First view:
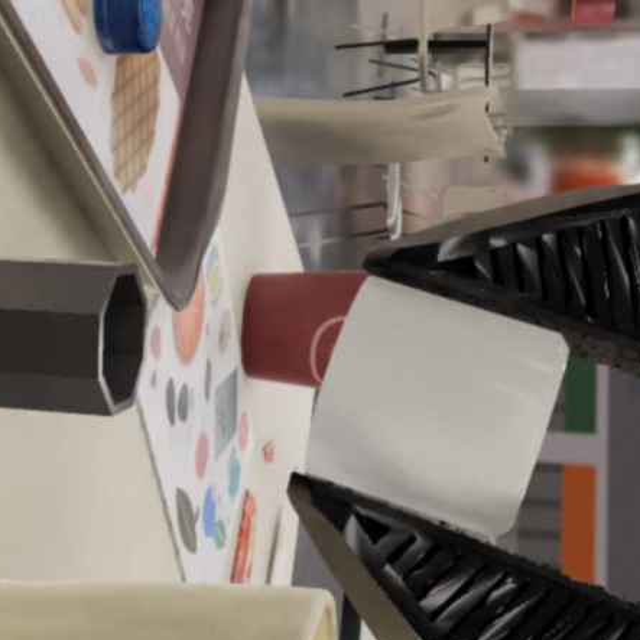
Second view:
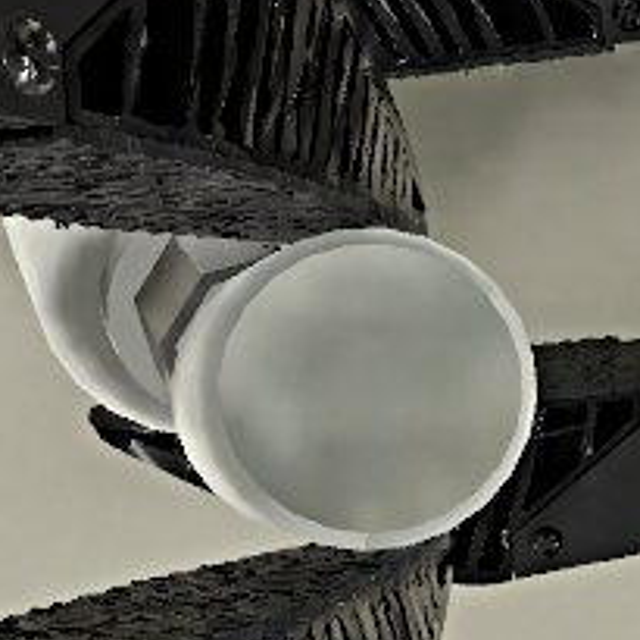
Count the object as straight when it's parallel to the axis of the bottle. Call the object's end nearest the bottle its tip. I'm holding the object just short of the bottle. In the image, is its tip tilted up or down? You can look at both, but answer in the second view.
Down
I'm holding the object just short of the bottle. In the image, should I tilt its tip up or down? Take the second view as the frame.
Up
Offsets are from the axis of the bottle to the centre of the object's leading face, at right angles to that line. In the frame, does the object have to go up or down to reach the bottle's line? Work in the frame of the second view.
It has to go down in the frame.
